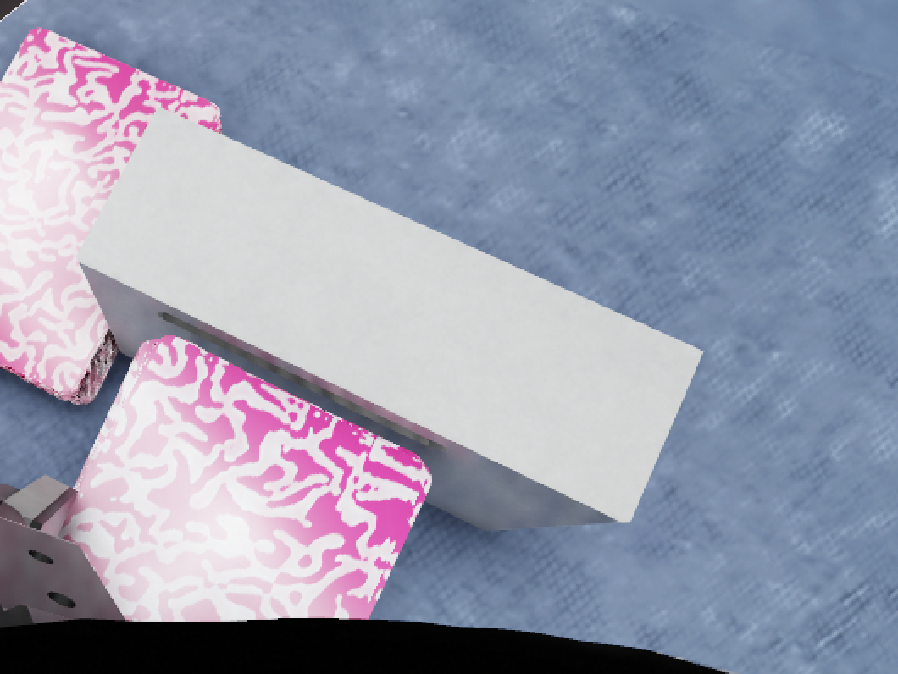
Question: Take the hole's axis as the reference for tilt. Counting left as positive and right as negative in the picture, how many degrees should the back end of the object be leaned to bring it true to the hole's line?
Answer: 2°
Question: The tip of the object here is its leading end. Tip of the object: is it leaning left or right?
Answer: Left.
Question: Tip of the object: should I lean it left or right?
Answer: Right.
